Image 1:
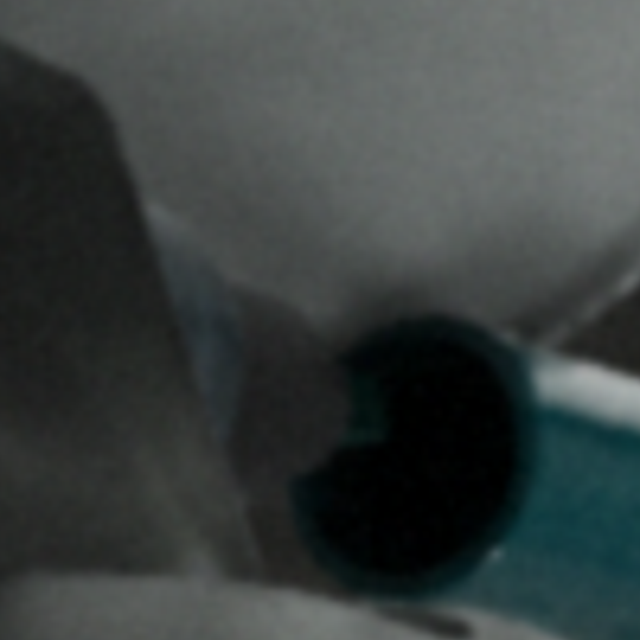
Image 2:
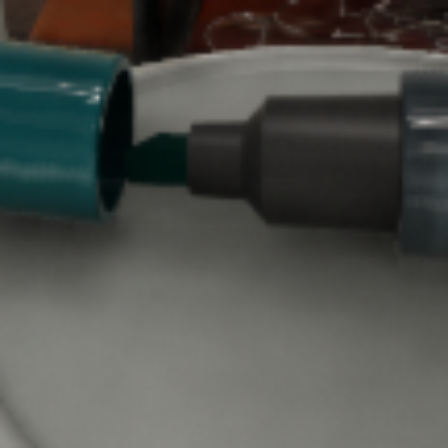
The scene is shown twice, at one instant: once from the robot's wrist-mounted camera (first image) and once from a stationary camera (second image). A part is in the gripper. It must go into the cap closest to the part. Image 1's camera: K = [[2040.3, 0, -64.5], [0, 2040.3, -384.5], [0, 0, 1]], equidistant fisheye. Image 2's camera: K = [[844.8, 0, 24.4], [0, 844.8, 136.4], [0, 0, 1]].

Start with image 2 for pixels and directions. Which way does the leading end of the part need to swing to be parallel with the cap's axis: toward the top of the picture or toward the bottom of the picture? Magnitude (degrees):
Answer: up, 5.5°
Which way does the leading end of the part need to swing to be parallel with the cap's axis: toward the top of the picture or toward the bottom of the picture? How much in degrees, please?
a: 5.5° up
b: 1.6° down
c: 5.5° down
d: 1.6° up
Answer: a
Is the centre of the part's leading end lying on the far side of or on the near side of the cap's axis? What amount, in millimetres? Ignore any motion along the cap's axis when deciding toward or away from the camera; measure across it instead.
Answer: far side, 3.1 mm
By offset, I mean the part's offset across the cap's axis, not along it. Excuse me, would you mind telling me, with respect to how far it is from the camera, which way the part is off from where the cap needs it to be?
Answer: Too far from the camera
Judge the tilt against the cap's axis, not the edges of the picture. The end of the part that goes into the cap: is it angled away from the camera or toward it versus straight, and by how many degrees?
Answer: Away from the camera, 4.6°
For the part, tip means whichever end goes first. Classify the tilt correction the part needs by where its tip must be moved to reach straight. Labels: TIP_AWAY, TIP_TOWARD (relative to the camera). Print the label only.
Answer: TIP_TOWARD
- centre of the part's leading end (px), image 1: (360, 414)
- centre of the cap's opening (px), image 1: (407, 455)
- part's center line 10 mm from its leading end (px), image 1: (266, 397)
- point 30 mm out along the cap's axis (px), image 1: (55, 332)
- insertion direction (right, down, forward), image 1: [0.68, 0.47, 0.56]
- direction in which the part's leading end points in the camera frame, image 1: [0.64, 0.40, 0.66]
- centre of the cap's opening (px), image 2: (117, 140)
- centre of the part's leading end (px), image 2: (129, 161)
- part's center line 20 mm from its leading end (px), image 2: (347, 166)
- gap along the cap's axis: 0.9 mm
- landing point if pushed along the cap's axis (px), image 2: (121, 160)
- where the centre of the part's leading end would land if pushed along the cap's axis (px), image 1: (368, 417)
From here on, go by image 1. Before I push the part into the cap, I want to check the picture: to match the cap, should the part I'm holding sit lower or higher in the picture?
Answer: lower
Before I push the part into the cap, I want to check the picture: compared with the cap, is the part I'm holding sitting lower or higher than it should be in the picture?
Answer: higher
